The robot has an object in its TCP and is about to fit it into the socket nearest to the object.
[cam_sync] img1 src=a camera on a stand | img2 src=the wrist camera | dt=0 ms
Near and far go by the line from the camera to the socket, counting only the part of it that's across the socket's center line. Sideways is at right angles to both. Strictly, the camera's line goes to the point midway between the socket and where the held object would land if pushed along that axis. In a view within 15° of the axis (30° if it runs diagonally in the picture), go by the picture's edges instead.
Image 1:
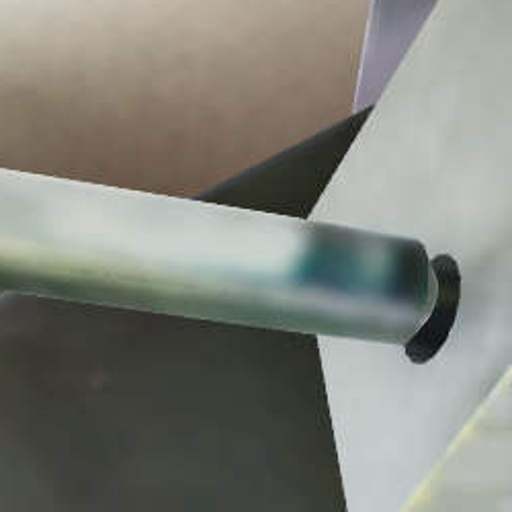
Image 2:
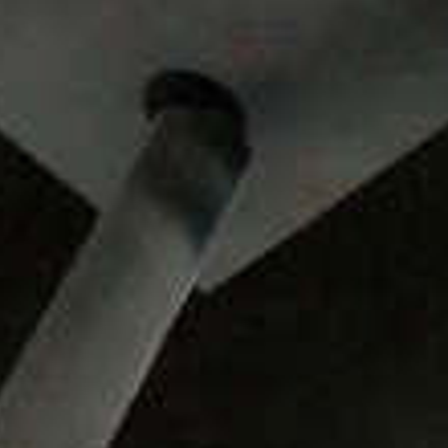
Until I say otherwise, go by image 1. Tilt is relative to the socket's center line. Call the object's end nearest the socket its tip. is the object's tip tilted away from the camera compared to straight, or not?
no
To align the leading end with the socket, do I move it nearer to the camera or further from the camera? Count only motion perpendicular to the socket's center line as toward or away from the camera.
Further
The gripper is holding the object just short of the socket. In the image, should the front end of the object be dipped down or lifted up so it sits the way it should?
down
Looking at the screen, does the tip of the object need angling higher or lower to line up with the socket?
Lower
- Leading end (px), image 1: [427, 295]
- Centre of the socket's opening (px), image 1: [430, 309]
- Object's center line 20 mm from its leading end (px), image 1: [200, 260]
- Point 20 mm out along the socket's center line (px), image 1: [218, 248]
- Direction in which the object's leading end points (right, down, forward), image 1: [0.93, 0.09, 0.36]
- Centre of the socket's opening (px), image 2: [194, 112]
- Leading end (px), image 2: [213, 125]
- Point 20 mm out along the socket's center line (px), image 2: [103, 279]
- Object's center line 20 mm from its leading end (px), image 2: [112, 311]
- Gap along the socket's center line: 1.9 mm
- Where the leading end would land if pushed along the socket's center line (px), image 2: [221, 110]
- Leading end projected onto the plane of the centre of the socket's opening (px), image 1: [446, 301]
